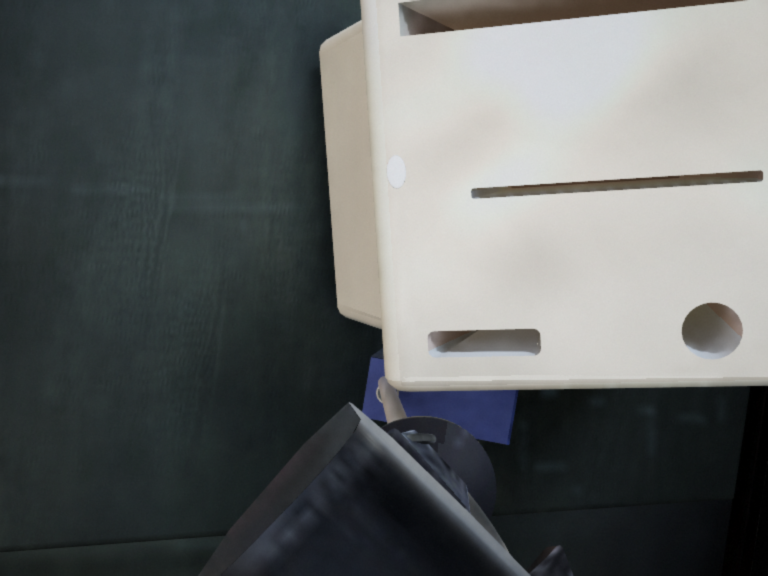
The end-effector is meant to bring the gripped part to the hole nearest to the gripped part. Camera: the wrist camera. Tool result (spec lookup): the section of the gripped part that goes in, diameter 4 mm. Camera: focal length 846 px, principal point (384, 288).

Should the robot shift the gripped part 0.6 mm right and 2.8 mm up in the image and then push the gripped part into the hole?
No. That move goes the wrong way. Swing the gripped part's tail end 11.9° left and 4.4° up in the image, pivoting on its leading end. Move the gripped part 0.6 mm right and 2.8 mm down in the image. Then push it straight in.
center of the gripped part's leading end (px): (384, 382)
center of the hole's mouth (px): (387, 393)
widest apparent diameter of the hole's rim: 20 px
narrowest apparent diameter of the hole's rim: 19 px
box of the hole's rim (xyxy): [377, 383, 397, 403]
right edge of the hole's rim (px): (397, 393)
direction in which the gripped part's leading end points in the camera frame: [-0.07, -0.11, 0.99]
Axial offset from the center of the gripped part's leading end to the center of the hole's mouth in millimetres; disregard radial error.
Can't tell exactly from nearly end-on: probably 0 to 10 mm. A side view would help.
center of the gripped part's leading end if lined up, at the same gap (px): (387, 393)
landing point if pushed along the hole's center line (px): (385, 382)
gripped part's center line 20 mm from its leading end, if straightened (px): (372, 394)
